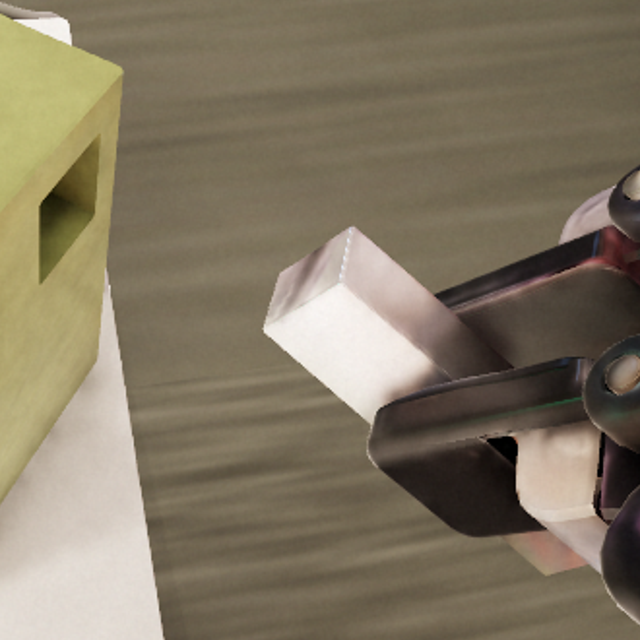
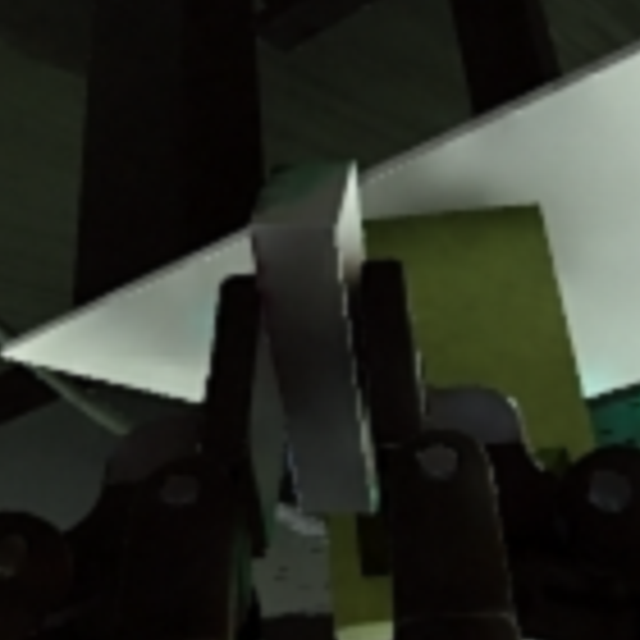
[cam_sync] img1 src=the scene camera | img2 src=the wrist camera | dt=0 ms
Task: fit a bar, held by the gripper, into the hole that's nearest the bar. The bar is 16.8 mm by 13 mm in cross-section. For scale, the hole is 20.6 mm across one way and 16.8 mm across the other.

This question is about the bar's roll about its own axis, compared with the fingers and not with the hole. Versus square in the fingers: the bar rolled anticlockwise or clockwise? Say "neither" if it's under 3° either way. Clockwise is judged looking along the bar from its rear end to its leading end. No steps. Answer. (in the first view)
Clockwise

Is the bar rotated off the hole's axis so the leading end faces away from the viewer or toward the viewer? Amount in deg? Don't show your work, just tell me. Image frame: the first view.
26° toward

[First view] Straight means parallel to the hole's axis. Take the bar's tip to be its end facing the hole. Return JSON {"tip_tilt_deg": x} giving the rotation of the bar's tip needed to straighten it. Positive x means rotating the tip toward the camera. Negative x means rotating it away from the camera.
{"tip_tilt_deg": -26}

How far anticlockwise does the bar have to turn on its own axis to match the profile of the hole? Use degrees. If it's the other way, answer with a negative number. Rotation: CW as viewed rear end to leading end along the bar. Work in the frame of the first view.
12

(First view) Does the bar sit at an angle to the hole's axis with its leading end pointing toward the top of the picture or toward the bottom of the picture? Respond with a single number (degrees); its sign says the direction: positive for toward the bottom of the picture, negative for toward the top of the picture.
-14

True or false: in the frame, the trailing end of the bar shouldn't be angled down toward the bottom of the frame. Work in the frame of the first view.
True

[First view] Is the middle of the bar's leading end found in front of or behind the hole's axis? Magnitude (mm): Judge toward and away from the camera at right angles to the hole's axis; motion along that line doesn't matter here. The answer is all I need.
7 mm behind
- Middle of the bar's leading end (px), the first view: (306, 276)
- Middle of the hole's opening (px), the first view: (69, 210)
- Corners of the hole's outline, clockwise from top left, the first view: (100, 130), (95, 215), (39, 287), (39, 204)
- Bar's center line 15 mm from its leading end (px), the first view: (380, 341)
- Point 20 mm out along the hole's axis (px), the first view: (185, 269)
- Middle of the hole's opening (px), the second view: (397, 517)
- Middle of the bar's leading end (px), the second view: (344, 473)
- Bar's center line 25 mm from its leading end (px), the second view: (328, 364)
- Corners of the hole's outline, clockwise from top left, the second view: (351, 468), (431, 459), (446, 568), (361, 578)
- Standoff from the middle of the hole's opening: 35 mm
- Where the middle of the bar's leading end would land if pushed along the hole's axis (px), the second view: (348, 512)
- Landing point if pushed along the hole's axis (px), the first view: (101, 176)
